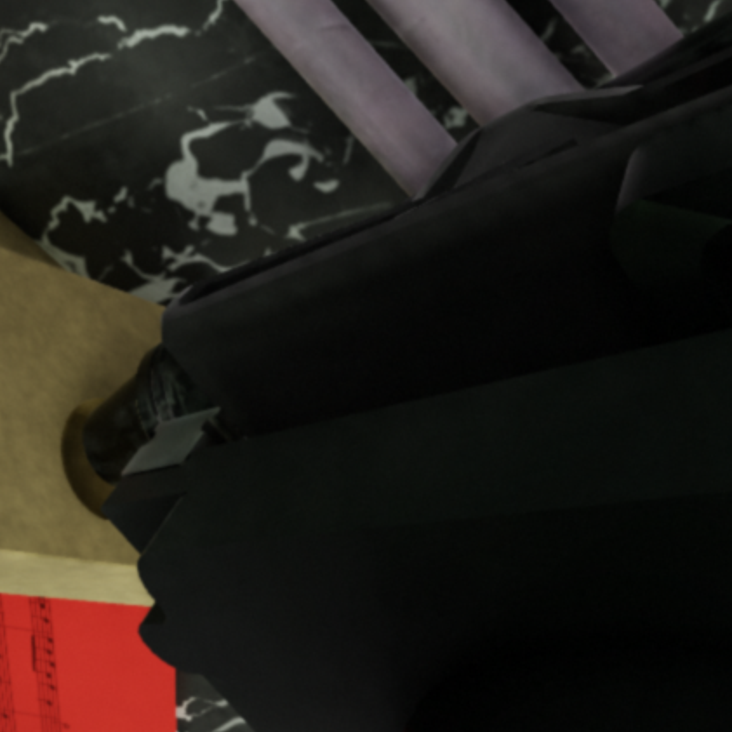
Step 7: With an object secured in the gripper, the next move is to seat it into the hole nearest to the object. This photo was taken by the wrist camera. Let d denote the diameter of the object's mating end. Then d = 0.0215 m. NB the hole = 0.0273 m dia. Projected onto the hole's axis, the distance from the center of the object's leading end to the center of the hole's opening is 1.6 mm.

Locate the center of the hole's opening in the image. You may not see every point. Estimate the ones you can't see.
[111, 458]
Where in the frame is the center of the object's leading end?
[109, 448]
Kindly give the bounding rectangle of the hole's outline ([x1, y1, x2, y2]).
[60, 398, 157, 521]
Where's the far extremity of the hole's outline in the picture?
[151, 441]
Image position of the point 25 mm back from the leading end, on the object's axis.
[193, 407]
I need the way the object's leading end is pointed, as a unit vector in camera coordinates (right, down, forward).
[-0.73, 0.44, 0.52]
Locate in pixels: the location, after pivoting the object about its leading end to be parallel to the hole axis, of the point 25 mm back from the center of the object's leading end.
[190, 413]
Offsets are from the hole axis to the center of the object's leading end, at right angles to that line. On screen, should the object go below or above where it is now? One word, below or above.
below
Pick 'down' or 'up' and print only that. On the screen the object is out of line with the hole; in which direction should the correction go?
down
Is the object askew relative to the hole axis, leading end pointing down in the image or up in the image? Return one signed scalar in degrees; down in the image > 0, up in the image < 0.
2
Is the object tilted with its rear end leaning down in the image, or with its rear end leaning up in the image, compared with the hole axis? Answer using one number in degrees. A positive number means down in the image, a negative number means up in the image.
-2
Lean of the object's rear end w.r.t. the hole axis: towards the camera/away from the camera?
away
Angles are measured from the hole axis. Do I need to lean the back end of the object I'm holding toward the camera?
Yes.
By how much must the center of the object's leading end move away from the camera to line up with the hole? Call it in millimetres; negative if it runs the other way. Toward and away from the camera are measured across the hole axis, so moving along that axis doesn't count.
1.0
